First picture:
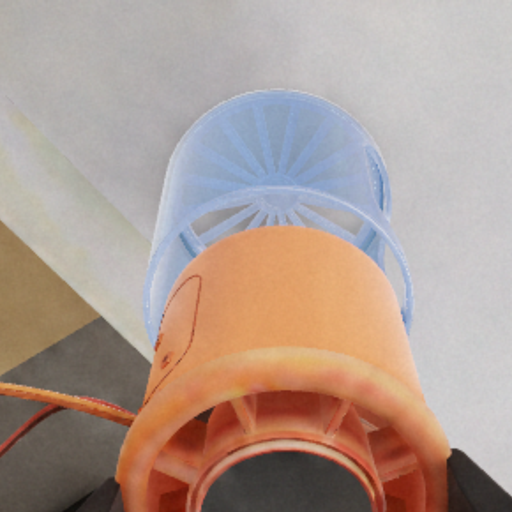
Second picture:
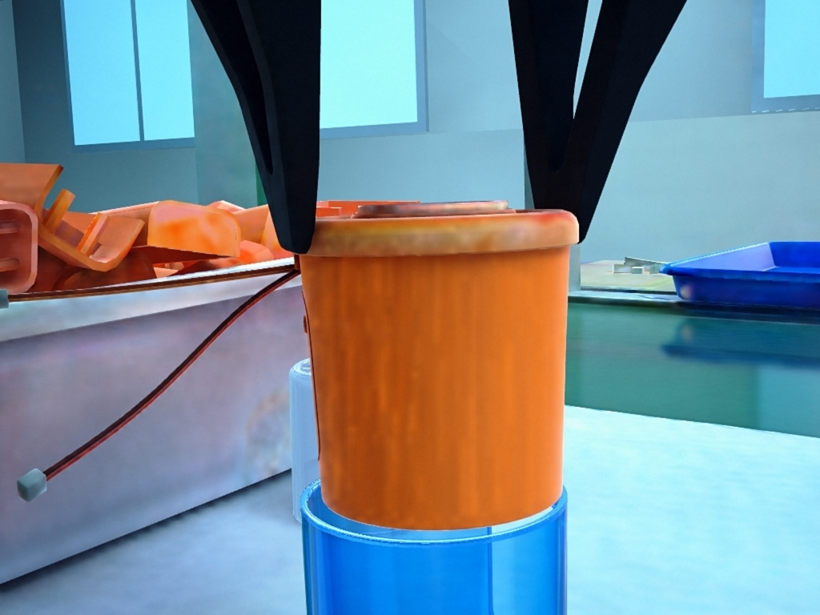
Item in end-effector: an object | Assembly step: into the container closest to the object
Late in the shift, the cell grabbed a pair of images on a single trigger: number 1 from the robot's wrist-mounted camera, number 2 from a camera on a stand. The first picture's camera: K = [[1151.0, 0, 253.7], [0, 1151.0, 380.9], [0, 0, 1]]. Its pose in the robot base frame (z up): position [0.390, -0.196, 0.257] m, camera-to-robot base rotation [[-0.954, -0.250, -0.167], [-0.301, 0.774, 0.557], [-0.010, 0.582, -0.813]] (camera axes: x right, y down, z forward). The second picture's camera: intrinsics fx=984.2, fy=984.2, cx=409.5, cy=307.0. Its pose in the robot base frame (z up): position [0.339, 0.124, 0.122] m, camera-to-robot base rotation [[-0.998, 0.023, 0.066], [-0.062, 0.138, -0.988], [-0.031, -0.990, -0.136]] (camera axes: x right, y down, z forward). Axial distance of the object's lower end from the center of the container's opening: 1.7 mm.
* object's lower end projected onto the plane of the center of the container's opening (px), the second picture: (441, 498)
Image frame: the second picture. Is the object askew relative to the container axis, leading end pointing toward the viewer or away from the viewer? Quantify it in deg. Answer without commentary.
toward, 1°
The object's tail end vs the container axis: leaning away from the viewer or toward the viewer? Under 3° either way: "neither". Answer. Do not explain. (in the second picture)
neither
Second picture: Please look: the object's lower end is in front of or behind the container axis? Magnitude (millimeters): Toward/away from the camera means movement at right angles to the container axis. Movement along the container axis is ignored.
in front, 3.9 mm
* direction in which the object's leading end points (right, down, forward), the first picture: [0.01, -0.56, 0.83]
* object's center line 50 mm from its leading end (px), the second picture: (433, 249)
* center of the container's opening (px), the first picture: (278, 310)
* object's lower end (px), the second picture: (441, 491)
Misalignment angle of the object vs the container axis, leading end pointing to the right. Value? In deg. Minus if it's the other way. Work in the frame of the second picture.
0
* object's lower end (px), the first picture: (281, 331)
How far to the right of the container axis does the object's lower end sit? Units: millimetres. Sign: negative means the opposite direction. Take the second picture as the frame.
+1.8
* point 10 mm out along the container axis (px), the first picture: (278, 337)
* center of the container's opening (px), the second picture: (433, 492)
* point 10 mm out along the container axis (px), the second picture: (431, 446)
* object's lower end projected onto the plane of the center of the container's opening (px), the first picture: (281, 327)
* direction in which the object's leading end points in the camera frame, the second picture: [0.03, 0.99, 0.11]
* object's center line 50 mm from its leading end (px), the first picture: (285, 485)
